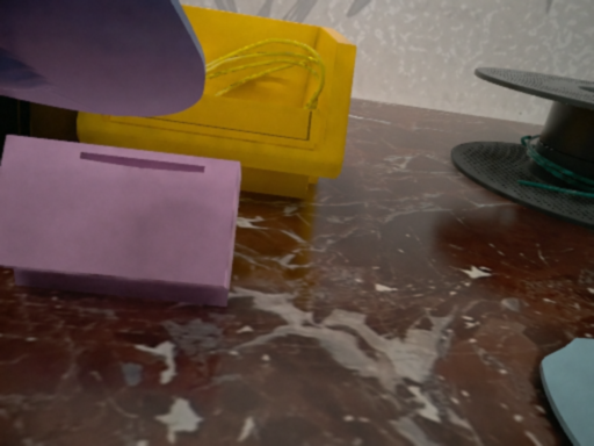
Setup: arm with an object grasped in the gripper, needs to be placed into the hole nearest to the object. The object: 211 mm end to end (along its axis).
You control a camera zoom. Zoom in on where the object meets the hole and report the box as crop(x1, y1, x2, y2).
crop(0, 0, 330, 330)
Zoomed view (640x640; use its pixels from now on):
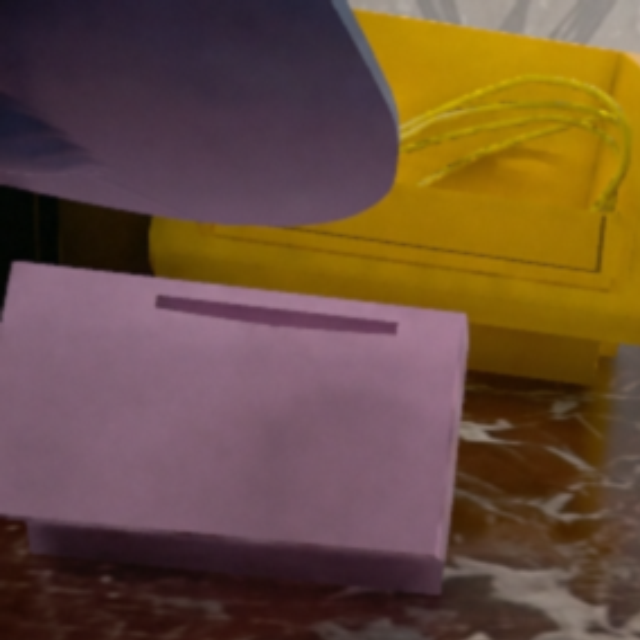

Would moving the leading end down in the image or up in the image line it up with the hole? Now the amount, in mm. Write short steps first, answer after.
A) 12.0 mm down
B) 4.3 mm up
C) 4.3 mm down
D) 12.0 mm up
Leading end at [202, 218], hole at [277, 317]
Gap along the axis ≈ 29.8 mm
Pushed straight in, it lands at [261, 289]
Its miss has a component of 27.5 px up in the image
Scale that way ≈ 6.42 px/mm
Offset = 27.5 / 6.42 = 4.3 mm
So: C

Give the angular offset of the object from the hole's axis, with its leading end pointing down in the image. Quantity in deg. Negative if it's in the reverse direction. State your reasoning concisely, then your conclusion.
Leading end at [202, 218]
30 mm back along its center line: [85, 163]
If it were straight, that would be at [99, 95]
The difference has a component of 65.9 px down in the image
At about 10.78 px/mm, that's 65.9 / 10.78 = 6.1 mm
Its tail end leans asin(6.1 / 30) = 12° that way, so its leading end points up in the image
So: -12
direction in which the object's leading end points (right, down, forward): [-0.06, -0.07, 1.00]
